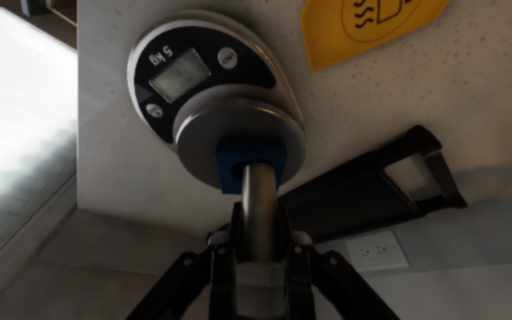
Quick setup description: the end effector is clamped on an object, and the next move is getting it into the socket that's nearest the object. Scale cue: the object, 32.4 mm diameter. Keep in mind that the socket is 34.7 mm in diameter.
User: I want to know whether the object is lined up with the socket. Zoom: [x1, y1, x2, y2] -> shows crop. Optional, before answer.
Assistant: [160, 120, 310, 270]
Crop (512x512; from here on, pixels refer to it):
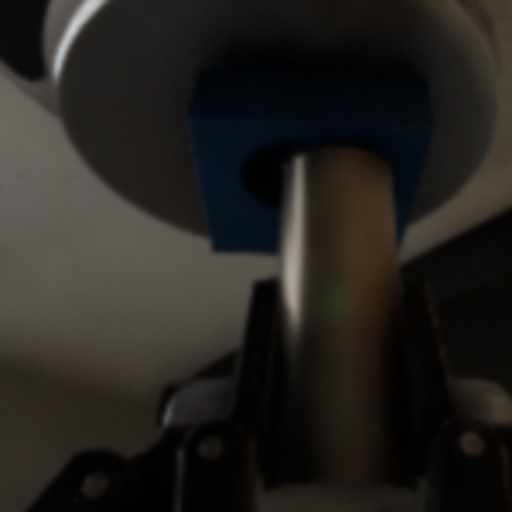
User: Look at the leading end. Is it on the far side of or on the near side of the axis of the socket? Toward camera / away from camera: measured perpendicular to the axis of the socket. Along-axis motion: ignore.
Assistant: near side
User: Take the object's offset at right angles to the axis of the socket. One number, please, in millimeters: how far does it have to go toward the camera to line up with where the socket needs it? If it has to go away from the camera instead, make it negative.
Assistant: -4 mm
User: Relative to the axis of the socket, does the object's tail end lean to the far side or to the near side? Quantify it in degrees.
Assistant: far side, 2°
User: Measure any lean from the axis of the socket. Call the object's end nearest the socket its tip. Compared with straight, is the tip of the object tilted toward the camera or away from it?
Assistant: The tip is tilted 2° toward the camera.
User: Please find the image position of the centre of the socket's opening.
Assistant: (296, 178)
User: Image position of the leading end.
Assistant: (337, 175)
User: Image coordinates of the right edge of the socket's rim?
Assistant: (353, 180)
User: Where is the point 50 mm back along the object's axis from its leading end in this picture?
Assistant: (339, 342)
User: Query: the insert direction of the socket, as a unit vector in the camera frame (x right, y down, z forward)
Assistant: [0.02, -0.74, 0.68]
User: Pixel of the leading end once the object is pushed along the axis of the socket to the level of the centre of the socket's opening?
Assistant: (337, 171)
